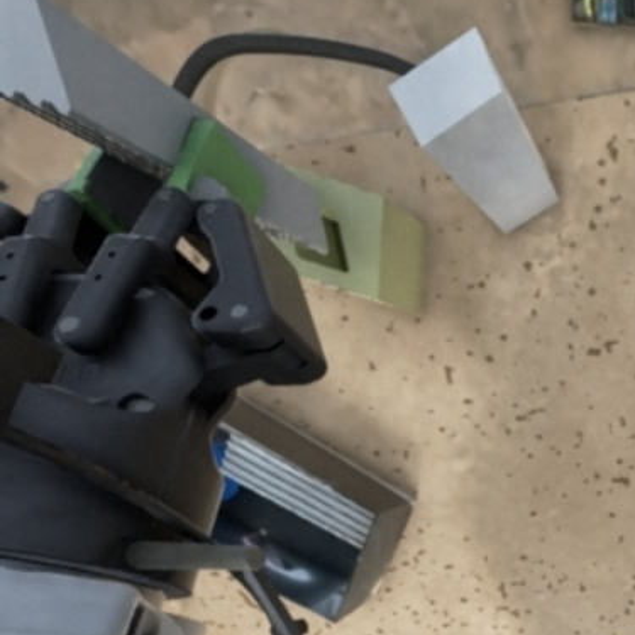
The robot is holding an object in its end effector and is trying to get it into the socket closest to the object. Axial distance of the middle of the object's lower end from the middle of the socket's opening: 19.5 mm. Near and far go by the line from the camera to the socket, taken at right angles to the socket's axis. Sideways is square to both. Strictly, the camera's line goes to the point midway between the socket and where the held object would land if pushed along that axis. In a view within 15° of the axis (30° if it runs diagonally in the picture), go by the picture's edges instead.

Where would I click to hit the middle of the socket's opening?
(315, 234)
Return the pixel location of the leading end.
(294, 214)
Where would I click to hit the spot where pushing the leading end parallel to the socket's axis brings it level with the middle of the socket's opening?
(320, 227)
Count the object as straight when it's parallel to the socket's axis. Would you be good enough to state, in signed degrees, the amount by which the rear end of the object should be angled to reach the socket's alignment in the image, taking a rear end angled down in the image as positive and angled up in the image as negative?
+4°
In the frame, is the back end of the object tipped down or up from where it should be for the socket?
up
